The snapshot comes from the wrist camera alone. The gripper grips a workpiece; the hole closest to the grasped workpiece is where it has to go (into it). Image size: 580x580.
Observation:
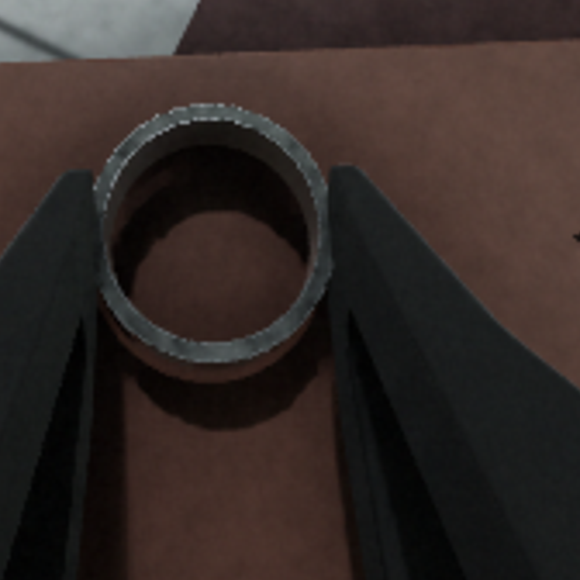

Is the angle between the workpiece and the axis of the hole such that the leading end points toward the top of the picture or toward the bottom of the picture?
down
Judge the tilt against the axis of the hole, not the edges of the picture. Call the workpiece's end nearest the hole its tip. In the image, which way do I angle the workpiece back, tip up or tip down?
Tip up
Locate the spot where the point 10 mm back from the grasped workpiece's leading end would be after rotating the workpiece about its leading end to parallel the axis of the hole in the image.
(210, 245)
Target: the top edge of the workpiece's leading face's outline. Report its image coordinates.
(208, 130)
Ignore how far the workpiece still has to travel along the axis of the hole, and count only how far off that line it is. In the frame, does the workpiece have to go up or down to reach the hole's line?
It has to go down in the frame.
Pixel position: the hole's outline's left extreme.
(89, 251)
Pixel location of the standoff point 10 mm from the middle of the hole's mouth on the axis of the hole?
(208, 254)
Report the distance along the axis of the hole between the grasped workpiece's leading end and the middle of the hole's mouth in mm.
Hard to tell when looking along the axis: roughly 0 to 12 mm. A side view would settle it.
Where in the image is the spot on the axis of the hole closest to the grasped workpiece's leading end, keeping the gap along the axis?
(207, 252)
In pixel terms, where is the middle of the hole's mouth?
(207, 251)
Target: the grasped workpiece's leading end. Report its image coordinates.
(210, 243)
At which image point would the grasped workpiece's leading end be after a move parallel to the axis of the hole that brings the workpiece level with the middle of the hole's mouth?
(210, 242)
